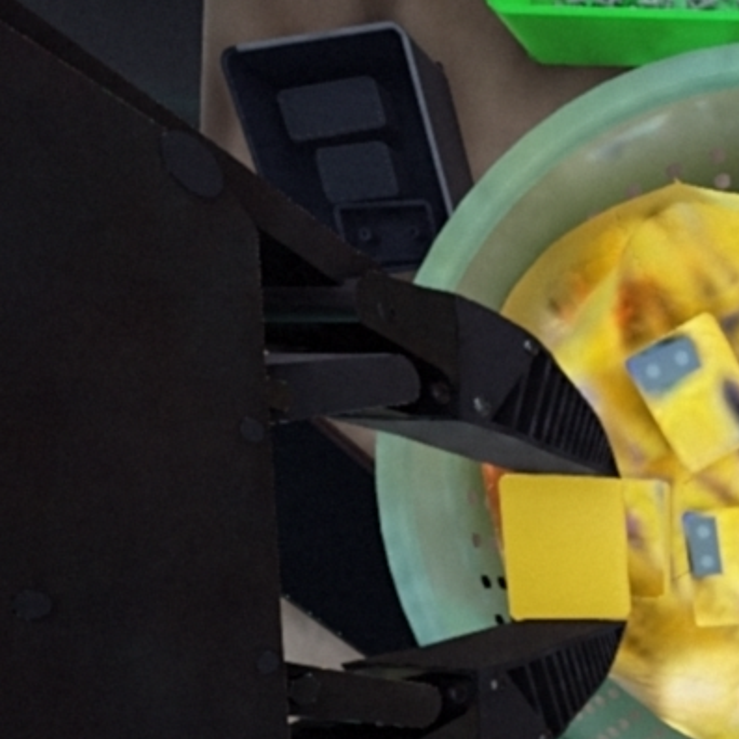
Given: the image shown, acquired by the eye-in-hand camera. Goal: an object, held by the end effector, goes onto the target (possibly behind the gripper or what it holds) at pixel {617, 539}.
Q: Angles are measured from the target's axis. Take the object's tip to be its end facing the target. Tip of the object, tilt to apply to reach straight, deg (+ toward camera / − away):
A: 8.8°
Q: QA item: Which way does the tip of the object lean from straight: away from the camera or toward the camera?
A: The tip leans 8.8° away from the camera.
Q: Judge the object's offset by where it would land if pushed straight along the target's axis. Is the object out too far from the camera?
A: Yes
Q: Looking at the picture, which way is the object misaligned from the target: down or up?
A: Up
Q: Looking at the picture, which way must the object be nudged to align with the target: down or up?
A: Down
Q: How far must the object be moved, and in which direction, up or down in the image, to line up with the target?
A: 1.9 mm down
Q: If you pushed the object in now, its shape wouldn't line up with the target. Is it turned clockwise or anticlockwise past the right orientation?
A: It's turned anticlockwise past it.
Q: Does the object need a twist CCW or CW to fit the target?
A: It needs a 4.0° twist CW.
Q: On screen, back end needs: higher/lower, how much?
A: Lower, 3.9°
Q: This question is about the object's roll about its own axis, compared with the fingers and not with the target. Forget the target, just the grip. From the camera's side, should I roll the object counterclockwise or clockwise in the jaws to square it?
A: clockwise
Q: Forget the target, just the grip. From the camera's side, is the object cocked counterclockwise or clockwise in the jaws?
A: counterclockwise
